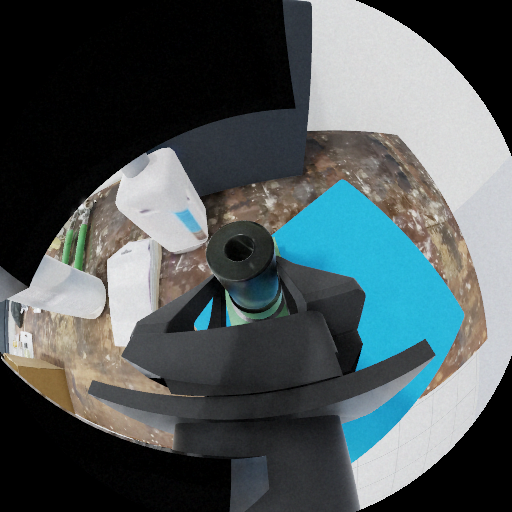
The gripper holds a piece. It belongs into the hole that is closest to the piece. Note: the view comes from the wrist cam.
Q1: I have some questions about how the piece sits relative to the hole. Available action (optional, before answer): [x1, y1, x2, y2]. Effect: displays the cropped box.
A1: [200, 220, 320, 340]
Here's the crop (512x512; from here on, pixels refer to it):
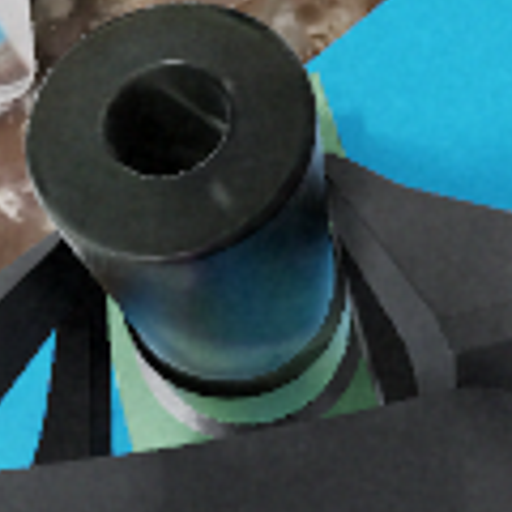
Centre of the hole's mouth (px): [246, 322]
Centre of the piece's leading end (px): [247, 322]
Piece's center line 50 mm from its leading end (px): [207, 221]
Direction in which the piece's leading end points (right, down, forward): [0.13, 0.51, 0.85]
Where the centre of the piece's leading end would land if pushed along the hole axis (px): [251, 330]

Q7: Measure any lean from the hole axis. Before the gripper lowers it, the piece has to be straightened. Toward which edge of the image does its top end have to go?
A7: Right

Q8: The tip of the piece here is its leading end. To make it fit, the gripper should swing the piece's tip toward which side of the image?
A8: Left

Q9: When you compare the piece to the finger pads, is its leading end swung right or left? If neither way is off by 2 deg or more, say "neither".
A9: neither

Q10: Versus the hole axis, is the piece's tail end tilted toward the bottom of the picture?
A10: No

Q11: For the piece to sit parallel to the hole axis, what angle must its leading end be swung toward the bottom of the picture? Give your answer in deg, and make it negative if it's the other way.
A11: -10
